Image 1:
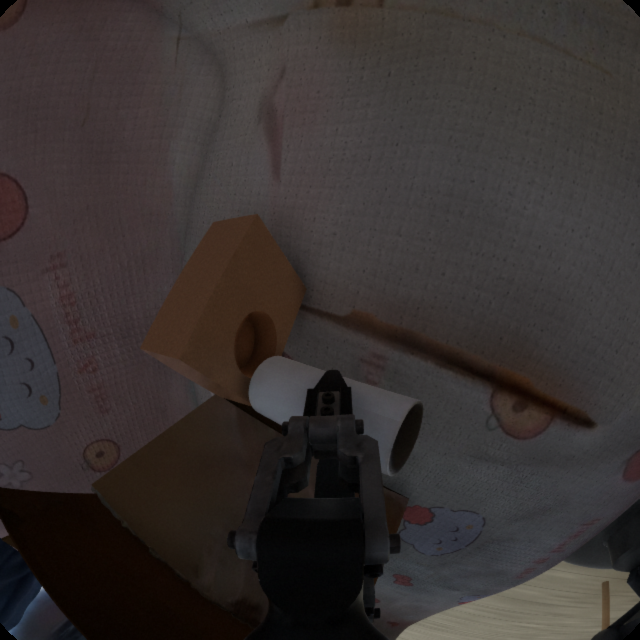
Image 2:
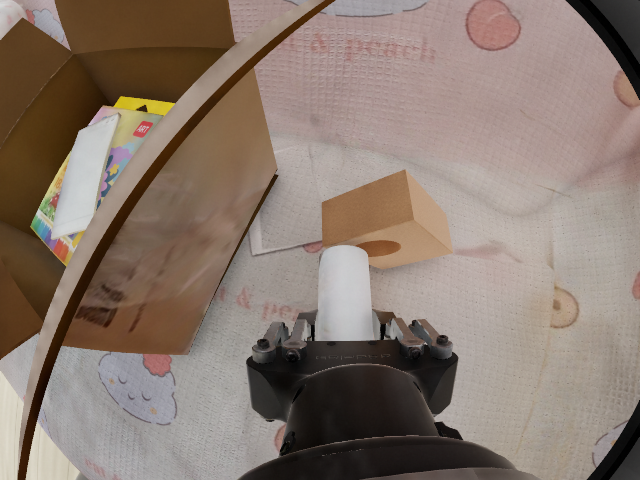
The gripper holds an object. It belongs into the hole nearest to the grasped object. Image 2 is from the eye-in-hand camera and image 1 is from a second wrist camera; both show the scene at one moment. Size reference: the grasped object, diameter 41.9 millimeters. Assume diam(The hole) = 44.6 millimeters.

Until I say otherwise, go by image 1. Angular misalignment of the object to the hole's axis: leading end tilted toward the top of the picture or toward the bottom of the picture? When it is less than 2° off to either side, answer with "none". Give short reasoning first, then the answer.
Leading end at [272, 385]
50 mm back along its center line: [331, 410]
If it were straight, that would be at [340, 399]
The difference has a component of 11.3 px toward the bottom of the picture
At about 1.66 px/mm, that's 11.3 / 1.66 = 6.8 mm
Its back end leans asin(6.8 / 50) = 8° that way, so its leading end points toward the top of the picture
So: Up
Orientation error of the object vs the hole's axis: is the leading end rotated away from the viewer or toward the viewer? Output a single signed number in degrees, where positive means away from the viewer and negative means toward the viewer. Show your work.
Leading end at [272, 385]
50 mm back along its center line: [331, 410]
If it were straight, that would be at [340, 399]
The difference has a component of 5.2 px toward the viewer
At about 0.64 px/mm, that's 5.2 / 0.64 = 8.1 mm
Its back end leans asin(8.1 / 50) = 9° that way, so its leading end points away from the viewer
So: 9
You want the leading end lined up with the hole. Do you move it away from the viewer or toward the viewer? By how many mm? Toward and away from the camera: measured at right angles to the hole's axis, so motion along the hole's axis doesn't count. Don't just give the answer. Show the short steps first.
Image 1: leading end at [272, 385], hole at [257, 344]
Image 2: leading end at [343, 258], hole at [376, 249]
Let g be the gap along the axis, d the offset away from image 1's camera, and s the offset downward in image 1
s ≈ 25.2 mm
In image 1 it looks 13.8 mm out along the axis: 0.79 g + 0.62 d - 0.05 s = 13.8
In image 2 it looks -28.4 mm across the axis (right is positive): -0.69 d - 0.72 s = -28.4
Solving: g = 7.4 mm, d = 14.9 mm
So: 14.9 mm toward
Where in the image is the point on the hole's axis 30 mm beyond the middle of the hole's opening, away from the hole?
[296, 350]
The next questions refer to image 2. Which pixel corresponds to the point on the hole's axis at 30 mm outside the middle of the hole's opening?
[378, 282]
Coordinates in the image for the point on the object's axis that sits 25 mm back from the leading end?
[344, 284]
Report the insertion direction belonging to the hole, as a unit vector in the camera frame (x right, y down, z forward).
[-0.02, -0.94, 0.35]
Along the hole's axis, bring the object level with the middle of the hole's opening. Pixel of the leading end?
[343, 249]
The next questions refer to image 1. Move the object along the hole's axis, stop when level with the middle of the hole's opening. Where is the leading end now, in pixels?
[263, 383]
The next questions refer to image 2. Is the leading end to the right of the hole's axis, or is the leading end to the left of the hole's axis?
Left
